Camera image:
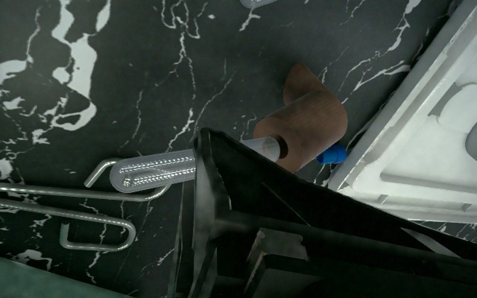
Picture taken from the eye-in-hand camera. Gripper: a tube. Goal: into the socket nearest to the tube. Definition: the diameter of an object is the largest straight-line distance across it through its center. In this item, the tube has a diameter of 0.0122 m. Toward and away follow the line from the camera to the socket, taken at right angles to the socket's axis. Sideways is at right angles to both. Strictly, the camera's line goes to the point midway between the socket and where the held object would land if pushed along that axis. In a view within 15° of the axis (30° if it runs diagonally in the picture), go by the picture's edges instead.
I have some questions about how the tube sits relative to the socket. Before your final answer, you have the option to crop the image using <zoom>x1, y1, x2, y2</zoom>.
<zoom>220, 90, 320, 190</zoom>
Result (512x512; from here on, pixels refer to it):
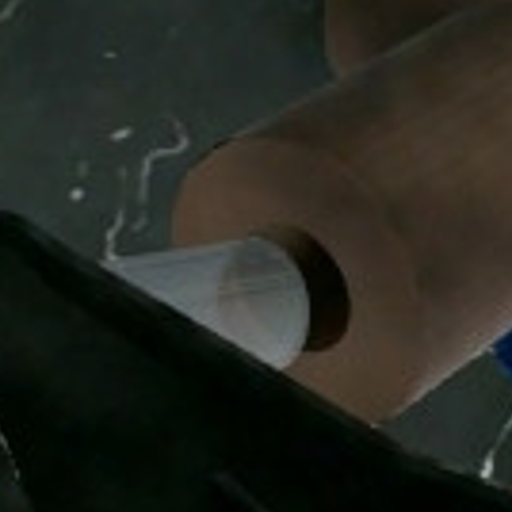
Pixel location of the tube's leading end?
(259, 305)
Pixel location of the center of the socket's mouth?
(292, 288)
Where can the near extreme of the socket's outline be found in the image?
(335, 260)
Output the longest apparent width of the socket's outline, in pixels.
142 px
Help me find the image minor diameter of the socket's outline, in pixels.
98 px
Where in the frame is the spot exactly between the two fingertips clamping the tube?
(54, 352)
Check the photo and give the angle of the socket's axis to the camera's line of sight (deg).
46°
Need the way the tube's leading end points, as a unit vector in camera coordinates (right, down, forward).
[0.75, -0.13, 0.65]
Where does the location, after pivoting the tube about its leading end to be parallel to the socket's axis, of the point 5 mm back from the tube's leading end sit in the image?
(224, 327)
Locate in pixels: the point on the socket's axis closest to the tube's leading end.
(263, 307)
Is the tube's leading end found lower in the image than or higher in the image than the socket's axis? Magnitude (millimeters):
higher, 0.3 mm
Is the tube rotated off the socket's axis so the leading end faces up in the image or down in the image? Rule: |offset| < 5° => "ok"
down
